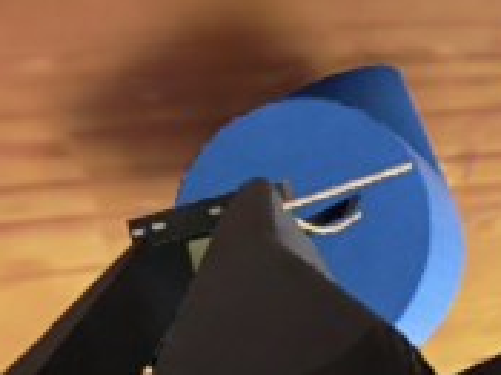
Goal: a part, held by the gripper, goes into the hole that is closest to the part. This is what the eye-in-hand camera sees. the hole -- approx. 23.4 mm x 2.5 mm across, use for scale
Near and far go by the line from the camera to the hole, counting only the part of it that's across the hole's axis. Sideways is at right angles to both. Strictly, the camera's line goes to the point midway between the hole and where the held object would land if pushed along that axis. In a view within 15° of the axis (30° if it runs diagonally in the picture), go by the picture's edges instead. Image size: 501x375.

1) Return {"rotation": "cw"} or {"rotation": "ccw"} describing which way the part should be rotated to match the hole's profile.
{"rotation": "ccw"}

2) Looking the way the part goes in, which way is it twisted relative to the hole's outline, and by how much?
Clockwise, 12°

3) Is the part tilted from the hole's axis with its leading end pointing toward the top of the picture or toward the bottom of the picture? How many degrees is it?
Up, 9°

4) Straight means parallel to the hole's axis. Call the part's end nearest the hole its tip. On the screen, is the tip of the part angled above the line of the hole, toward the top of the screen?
Yes

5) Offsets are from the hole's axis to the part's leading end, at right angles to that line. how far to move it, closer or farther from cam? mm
farther, 8.0 mm

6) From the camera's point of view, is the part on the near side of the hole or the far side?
The near side.

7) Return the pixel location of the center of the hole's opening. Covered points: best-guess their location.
(295, 232)

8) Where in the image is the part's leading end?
(295, 231)

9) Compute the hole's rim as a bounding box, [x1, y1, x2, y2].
[240, 202, 349, 261]

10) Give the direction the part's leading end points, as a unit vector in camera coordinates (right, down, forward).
[0.17, -0.09, 0.98]

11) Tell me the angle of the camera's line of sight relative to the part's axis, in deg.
14°

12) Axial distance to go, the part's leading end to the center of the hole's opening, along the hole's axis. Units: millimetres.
22.6 mm

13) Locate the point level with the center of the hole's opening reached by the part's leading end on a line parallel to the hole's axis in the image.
(334, 246)
